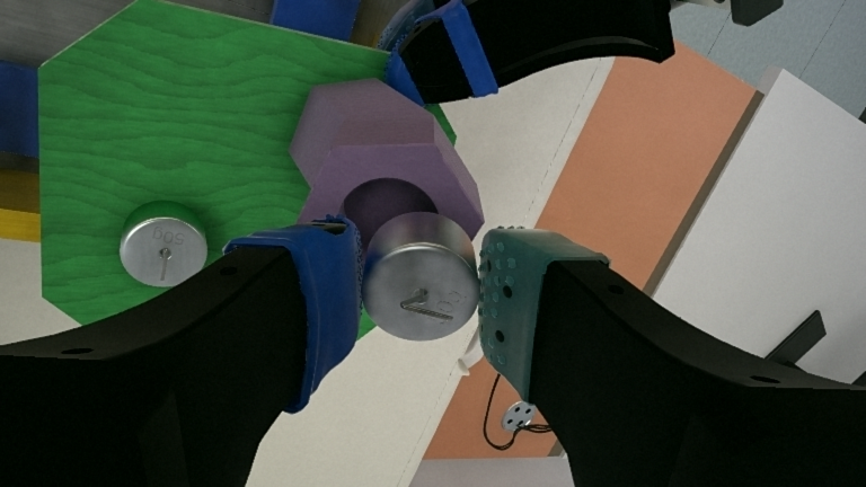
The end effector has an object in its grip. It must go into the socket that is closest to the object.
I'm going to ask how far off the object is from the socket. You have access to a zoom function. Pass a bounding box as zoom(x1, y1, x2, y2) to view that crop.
zoom(240, 90, 530, 380)
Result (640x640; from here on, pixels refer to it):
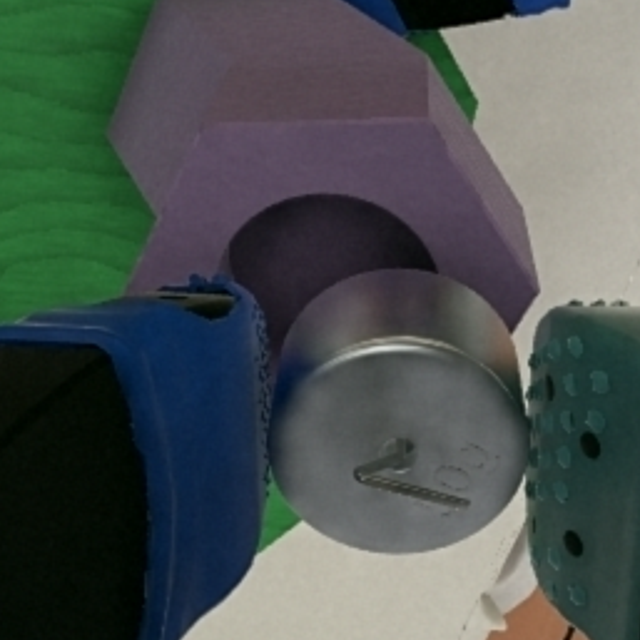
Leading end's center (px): [398, 372]
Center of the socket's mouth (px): [328, 300]
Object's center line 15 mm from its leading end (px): [398, 455]
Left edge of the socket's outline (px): [213, 290]
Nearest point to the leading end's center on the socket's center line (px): [320, 355]
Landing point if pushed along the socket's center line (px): [400, 316]
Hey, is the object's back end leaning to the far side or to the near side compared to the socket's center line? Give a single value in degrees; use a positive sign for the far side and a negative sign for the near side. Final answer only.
1
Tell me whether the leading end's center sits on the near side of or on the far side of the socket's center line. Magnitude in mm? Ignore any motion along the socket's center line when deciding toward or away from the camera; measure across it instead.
1.3 mm to the far side
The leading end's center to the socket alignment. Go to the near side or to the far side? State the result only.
Near side
